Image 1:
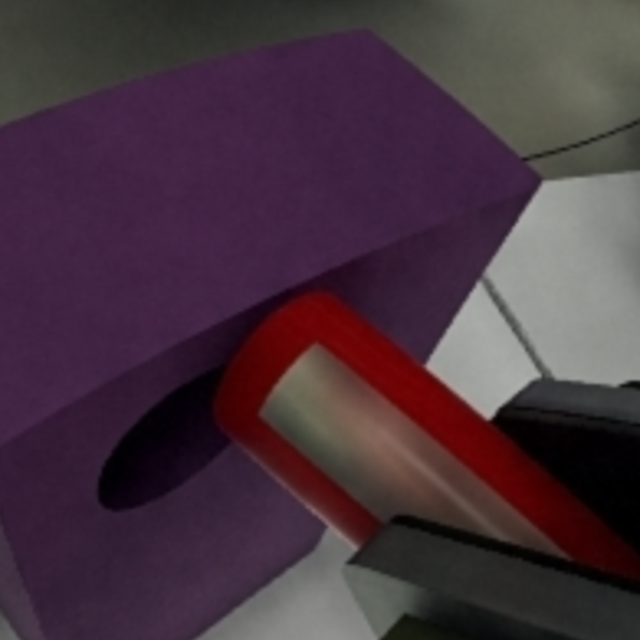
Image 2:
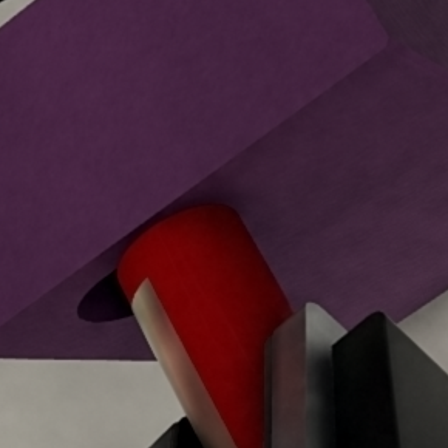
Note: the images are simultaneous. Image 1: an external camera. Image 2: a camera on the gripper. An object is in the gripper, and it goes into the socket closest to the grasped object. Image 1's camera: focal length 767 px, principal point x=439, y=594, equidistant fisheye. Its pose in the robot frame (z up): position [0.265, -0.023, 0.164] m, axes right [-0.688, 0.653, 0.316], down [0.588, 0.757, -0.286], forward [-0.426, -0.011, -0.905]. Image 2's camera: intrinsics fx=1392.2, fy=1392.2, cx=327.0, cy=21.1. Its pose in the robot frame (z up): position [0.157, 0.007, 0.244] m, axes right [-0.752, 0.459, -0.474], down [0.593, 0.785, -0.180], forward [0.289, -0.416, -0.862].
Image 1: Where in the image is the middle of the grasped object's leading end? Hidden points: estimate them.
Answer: x=276, y=361
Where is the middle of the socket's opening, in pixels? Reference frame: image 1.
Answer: x=184, y=438
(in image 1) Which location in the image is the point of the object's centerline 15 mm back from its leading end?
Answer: x=395, y=462
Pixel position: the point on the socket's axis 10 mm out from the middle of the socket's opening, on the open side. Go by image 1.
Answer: x=247, y=514
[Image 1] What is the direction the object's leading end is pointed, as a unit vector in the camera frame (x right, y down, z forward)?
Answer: [-0.75, -0.66, 0.06]
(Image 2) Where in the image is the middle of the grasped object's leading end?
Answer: x=178, y=246
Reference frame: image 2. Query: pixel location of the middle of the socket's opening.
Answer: x=154, y=279
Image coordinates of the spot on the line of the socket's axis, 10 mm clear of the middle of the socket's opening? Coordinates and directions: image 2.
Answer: x=187, y=349
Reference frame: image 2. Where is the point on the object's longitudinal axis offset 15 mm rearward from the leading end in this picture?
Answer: x=234, y=349
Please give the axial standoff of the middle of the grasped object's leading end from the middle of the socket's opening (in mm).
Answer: 1.3 mm
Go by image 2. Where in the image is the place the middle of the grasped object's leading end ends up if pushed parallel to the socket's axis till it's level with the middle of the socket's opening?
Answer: x=173, y=236
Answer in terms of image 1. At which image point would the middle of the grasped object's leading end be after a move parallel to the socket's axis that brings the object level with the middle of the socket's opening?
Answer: x=267, y=351
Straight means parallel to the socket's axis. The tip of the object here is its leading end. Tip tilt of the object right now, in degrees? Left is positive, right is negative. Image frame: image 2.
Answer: +2°
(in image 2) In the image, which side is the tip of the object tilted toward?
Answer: Left
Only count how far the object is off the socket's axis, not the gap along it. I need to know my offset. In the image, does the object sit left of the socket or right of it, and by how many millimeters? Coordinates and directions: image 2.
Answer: Right of it, 4.3 mm
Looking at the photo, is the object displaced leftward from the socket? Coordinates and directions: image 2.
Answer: No
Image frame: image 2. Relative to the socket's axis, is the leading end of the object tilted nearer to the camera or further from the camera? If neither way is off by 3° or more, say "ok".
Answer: further
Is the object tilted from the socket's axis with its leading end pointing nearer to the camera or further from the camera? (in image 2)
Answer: further
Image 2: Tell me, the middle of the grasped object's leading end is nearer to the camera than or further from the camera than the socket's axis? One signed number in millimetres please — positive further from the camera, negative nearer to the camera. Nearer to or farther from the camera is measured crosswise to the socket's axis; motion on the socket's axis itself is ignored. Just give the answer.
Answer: -10.9
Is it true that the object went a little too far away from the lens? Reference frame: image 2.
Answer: No
